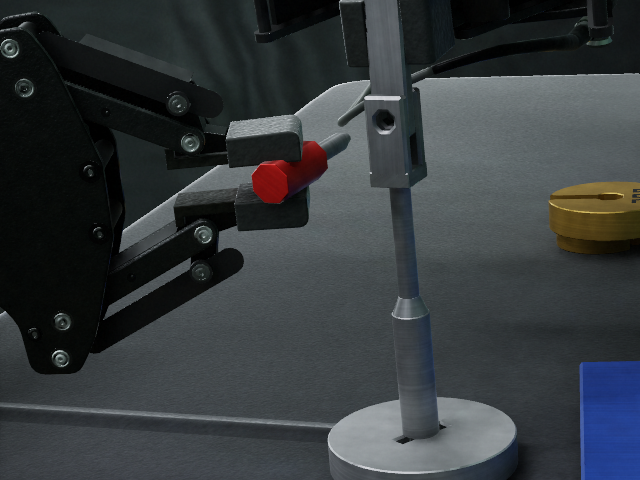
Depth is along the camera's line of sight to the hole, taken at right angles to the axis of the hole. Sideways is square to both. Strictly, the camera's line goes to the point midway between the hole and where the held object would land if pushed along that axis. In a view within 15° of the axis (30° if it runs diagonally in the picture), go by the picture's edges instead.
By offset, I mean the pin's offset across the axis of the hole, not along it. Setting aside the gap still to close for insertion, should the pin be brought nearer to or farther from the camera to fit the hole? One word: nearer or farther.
nearer

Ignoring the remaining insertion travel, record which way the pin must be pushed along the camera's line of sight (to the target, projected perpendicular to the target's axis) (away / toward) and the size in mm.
Toward, 3.0 mm

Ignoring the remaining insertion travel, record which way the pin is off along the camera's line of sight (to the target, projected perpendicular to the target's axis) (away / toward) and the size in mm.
Away, 3.0 mm
